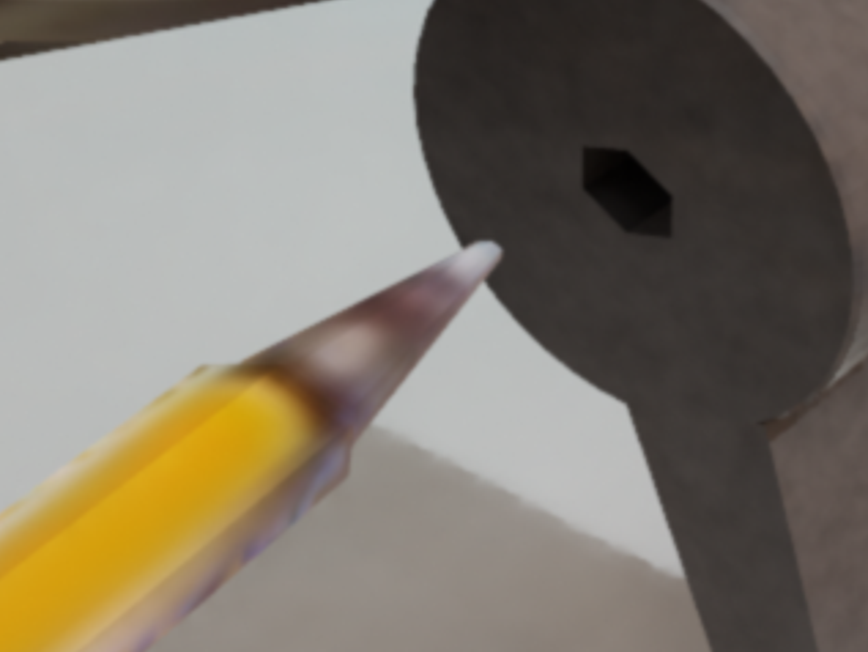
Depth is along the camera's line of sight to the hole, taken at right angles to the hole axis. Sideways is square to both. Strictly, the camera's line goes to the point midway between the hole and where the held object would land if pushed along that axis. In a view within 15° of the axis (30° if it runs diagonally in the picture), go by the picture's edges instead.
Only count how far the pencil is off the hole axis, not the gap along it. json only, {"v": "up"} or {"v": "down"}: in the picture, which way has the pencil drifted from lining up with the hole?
{"v": "up"}
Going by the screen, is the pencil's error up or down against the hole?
The error is up on the screen.
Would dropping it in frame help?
Yes
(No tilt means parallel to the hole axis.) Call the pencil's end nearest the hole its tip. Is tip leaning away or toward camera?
away
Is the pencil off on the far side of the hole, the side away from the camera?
Yes
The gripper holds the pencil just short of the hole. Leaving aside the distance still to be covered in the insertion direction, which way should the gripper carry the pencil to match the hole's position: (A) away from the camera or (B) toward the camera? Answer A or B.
B
